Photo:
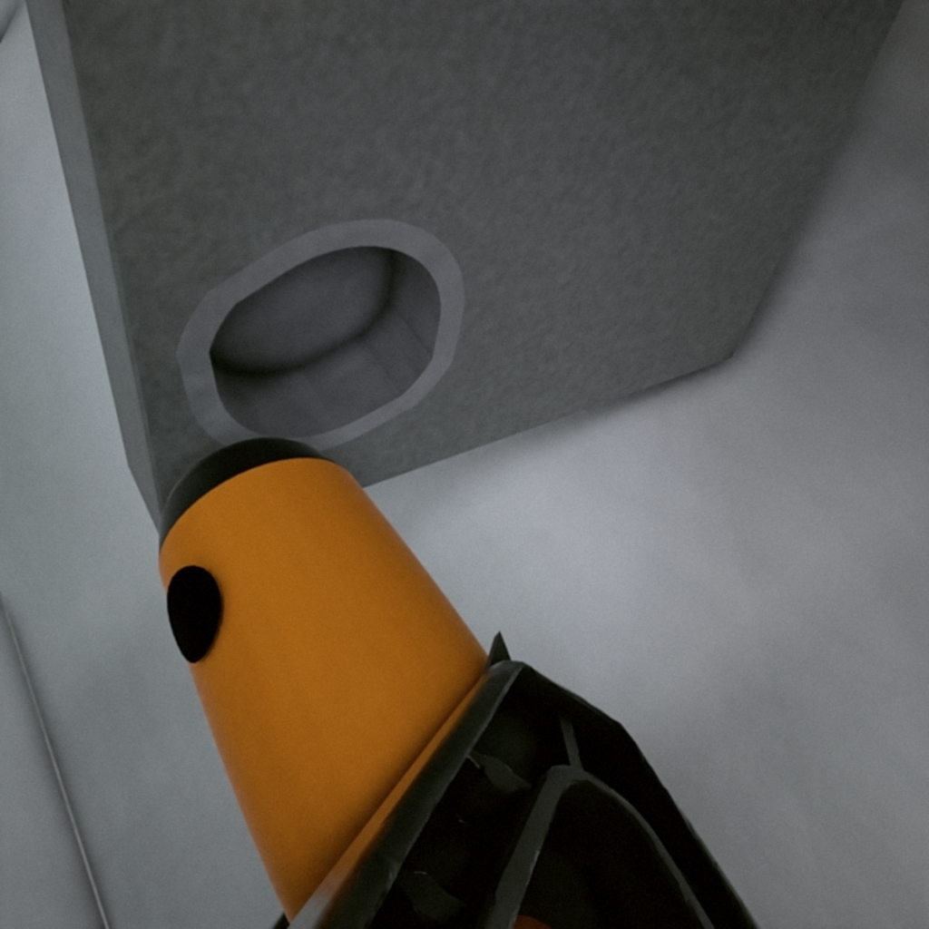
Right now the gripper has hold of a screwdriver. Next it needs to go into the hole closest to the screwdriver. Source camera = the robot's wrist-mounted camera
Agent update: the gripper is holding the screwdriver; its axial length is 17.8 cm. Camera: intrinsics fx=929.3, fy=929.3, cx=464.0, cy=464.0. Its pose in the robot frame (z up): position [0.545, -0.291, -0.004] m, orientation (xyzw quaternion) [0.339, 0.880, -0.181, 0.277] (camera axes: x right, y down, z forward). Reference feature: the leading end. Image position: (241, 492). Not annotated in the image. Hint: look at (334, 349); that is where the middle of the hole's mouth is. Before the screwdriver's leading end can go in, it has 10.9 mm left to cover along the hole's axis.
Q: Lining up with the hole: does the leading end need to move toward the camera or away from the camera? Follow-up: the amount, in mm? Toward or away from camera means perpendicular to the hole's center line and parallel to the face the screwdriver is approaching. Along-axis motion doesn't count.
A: 0 mm

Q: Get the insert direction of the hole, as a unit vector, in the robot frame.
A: [0.00, -1.00, 0.00]

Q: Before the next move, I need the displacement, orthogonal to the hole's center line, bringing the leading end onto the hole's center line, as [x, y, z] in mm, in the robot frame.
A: [-14.4, 0.0, -9.2]

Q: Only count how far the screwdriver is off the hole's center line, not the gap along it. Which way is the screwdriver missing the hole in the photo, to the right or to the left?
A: It's missing it to the left.

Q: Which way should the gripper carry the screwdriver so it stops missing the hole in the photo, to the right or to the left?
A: It should carry it to the right.

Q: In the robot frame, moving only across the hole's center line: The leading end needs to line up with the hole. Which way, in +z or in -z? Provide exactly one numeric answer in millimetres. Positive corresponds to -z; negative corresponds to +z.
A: 9

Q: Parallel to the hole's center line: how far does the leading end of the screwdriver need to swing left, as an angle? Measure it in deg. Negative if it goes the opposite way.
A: -1

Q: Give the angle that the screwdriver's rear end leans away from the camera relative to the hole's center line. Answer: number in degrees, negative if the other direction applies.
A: -1
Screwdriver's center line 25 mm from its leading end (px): (340, 677)
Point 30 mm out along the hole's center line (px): (460, 540)
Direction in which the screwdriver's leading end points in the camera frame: [-0.50, -0.69, 0.52]
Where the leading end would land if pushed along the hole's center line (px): (205, 424)
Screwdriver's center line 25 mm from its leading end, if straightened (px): (339, 680)
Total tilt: 1°
